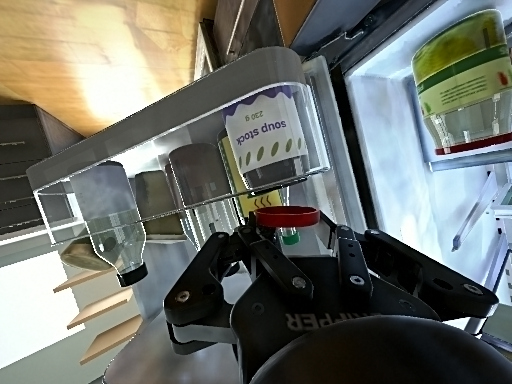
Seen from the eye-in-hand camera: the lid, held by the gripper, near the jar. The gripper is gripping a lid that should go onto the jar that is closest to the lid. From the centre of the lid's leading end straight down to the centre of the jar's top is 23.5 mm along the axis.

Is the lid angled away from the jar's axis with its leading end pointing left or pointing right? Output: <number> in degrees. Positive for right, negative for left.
13

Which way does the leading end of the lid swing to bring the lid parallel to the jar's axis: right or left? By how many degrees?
left, 13°

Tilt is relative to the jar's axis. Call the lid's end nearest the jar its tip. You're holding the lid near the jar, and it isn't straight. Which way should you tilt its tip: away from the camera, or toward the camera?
toward

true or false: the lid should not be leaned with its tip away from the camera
true

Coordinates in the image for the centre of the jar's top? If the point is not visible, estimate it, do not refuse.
(279, 187)

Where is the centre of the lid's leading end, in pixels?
(285, 209)

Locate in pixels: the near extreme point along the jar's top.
(280, 189)

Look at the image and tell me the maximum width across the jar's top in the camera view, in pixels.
58 px

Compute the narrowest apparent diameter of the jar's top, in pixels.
4 px

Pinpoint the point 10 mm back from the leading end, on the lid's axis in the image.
(285, 219)

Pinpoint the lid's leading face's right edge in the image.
(318, 209)

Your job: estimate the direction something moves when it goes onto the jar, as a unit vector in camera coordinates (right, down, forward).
[-0.26, -0.96, -0.06]

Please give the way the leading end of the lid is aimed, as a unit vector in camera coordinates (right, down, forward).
[-0.03, -1.00, -0.02]

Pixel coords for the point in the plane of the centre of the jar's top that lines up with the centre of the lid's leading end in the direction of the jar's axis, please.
(279, 187)
